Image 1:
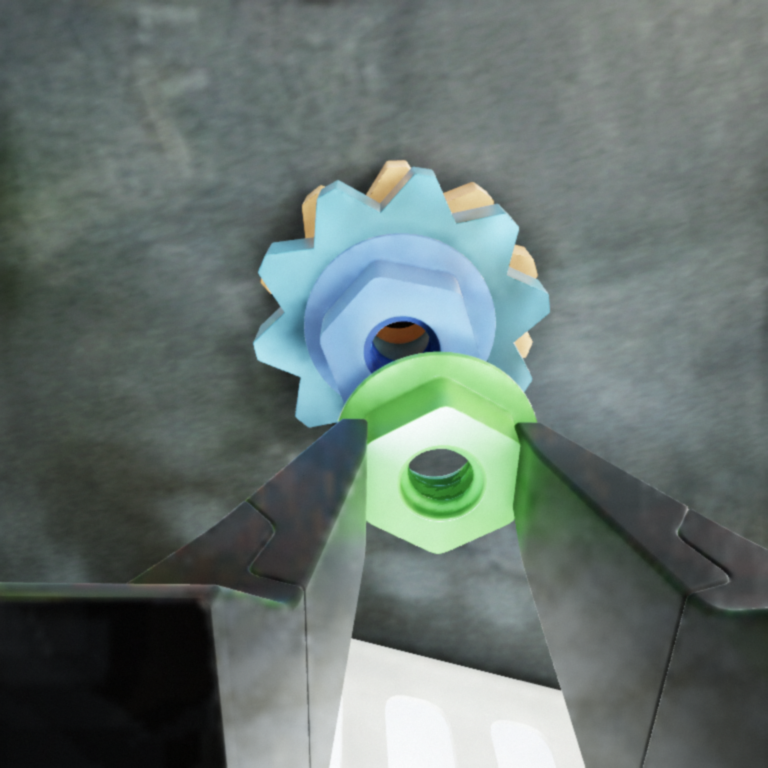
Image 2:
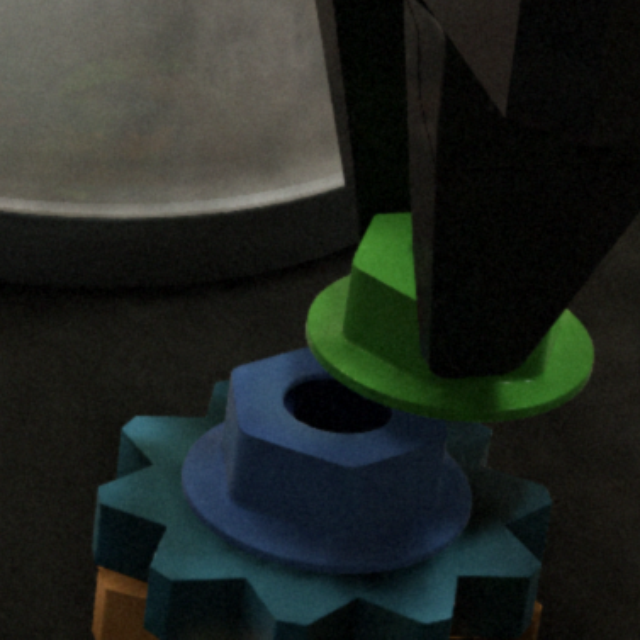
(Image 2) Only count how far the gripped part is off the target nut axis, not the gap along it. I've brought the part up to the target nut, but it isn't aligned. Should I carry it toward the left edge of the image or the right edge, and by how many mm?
The left edge, 12 mm
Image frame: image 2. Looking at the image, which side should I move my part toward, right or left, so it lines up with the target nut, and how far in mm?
Left, 12 mm
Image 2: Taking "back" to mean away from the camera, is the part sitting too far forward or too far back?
too far back
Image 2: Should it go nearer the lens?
Yes
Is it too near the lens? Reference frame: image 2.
No
